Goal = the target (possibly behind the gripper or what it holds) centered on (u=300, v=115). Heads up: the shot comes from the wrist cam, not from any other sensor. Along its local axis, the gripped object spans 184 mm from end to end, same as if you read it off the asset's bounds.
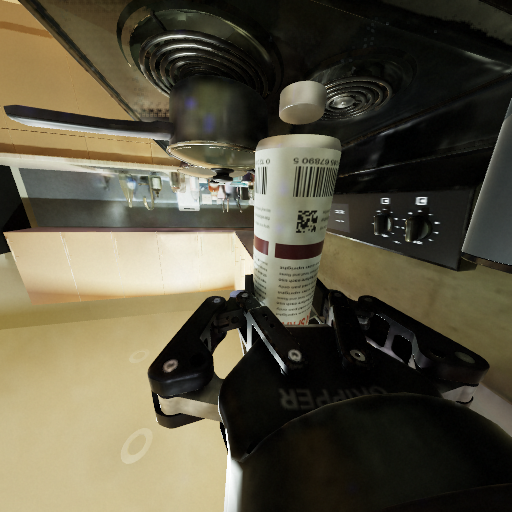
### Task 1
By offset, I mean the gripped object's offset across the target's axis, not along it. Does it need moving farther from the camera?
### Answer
No.
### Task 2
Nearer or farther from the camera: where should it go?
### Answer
nearer
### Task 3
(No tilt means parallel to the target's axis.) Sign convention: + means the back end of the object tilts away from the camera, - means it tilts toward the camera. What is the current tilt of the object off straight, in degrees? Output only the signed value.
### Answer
+7
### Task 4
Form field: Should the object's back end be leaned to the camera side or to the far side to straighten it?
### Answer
The back end should be leaned 7° to the camera side.
